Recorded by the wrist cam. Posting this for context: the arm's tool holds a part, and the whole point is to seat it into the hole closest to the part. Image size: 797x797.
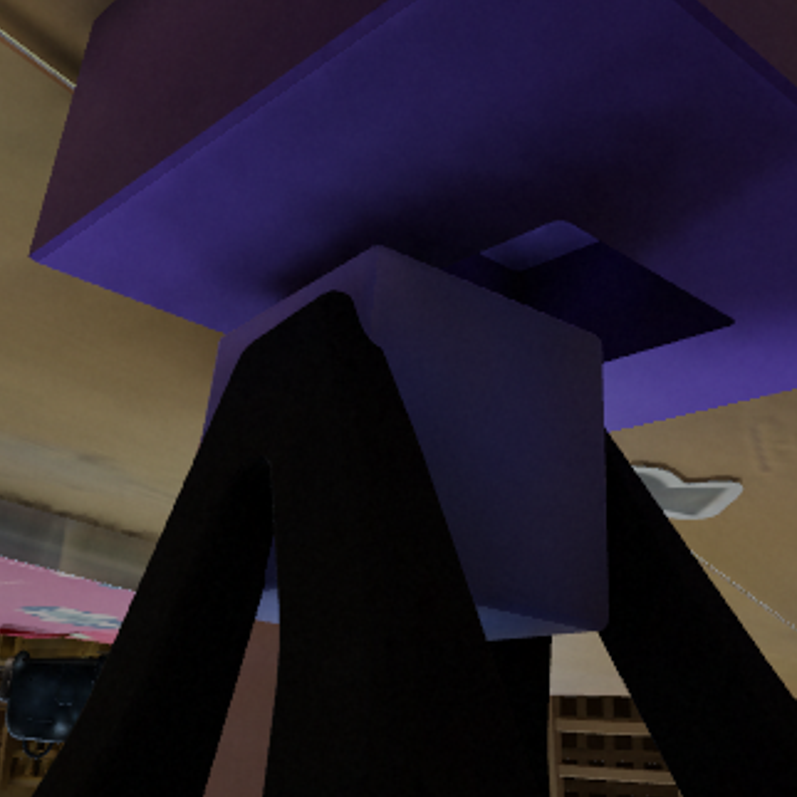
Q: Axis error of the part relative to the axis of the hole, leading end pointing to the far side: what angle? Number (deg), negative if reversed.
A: 0

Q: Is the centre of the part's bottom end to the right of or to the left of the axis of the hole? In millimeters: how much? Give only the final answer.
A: Left, 13.9 mm

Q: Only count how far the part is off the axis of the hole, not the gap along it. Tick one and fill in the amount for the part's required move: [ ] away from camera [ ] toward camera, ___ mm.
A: Away from camera, 5.6 mm

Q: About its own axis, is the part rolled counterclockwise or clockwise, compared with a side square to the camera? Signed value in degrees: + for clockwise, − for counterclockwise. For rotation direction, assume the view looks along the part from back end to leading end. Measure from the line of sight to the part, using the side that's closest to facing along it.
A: 35

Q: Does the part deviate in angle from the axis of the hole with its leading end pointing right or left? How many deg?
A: Right, 1°

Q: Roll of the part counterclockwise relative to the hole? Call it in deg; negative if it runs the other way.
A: 6

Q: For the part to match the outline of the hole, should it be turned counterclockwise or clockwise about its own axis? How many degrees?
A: Clockwise, 6°

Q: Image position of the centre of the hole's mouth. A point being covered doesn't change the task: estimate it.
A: [535, 317]

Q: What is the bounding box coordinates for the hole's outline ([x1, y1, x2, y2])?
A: [339, 217, 740, 388]

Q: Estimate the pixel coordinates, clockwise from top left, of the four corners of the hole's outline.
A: [339, 311], [561, 217], [740, 323], [517, 388]

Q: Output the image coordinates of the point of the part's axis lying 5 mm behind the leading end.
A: [400, 380]

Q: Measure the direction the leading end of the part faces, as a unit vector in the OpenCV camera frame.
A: [0.09, -0.86, 0.50]

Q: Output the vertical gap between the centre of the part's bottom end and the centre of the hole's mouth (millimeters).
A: 5.0 mm

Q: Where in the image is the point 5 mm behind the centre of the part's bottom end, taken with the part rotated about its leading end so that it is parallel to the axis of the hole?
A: [401, 380]

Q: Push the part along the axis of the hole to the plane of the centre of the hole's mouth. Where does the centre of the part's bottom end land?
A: [406, 290]
